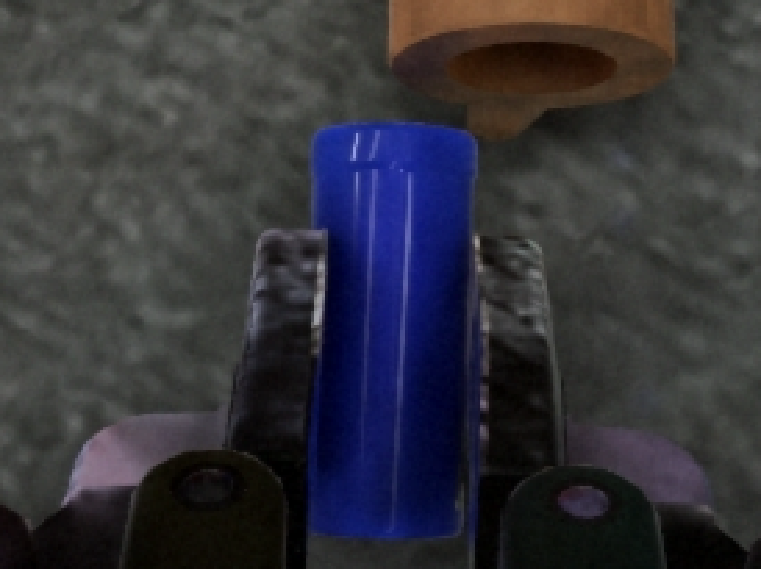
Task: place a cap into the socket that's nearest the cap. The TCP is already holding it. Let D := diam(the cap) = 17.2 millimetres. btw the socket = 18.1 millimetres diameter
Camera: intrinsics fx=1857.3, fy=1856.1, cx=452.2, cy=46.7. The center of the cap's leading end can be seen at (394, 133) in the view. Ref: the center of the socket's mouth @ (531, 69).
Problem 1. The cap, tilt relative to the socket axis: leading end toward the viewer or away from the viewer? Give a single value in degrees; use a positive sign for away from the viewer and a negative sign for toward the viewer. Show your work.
If it were straight, the cap would be seen about 74° from end-on
It's seen about 81° from end-on
Its rear end leans 81 - 74 = 7° away from the viewer, so its leading end points toward the viewer
Final answer: -7
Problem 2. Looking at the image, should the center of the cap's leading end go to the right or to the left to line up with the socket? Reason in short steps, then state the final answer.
Leading end at (394, 133), socket at (531, 69)
Gap along the axis ≈ 7.1 mm
Pushed straight in, it lands at (395, 68)
Its miss has a component of 135.9 px to the left
Scale that way ≈ 9.52 px/mm
Offset = 135.9 / 9.52 = 14.3 mm
Final answer: right
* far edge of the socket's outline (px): (528, 94)
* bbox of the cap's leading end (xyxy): [311, 119, 477, 146]
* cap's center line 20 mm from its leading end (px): (389, 327)
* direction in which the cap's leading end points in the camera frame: [0.02, -0.98, 0.20]
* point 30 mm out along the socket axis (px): (534, 354)
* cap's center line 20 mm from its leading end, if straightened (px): (391, 325)
